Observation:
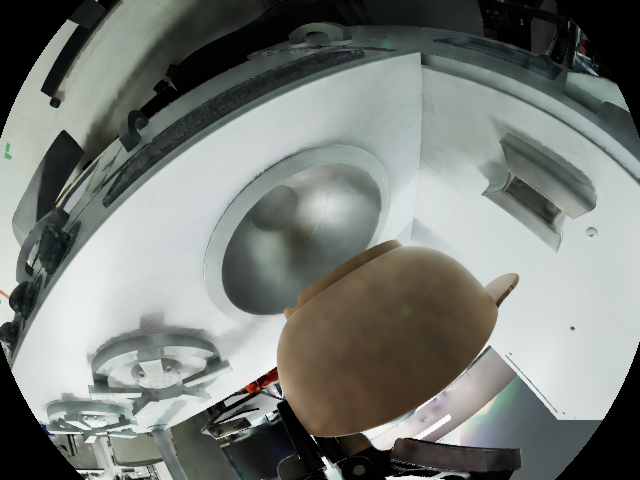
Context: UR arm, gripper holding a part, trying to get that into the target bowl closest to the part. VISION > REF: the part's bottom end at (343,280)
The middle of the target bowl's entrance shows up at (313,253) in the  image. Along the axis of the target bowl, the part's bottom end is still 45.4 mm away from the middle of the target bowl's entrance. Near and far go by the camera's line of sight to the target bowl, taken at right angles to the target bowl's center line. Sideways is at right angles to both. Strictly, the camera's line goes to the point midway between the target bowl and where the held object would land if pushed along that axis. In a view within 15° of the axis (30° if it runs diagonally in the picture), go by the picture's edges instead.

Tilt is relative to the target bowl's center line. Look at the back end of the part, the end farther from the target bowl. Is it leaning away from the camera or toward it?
Away
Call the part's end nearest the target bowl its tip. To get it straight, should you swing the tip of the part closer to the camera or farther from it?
farther
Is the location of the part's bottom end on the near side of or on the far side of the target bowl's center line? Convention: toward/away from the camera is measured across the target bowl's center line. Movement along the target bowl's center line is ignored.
Near side
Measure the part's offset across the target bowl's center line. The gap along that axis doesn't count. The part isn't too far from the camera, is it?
No, it isn't.
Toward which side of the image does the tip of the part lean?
Right
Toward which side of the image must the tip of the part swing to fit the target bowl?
Left
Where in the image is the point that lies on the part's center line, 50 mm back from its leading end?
(391,355)
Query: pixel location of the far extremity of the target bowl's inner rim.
(339,282)
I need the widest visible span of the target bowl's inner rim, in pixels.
188 px
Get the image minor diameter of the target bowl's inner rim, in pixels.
113 px
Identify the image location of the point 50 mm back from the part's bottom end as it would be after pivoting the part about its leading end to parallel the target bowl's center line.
(405,348)
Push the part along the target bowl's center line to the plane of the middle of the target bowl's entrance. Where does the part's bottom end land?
(300,233)
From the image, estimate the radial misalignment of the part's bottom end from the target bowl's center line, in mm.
27.4 mm
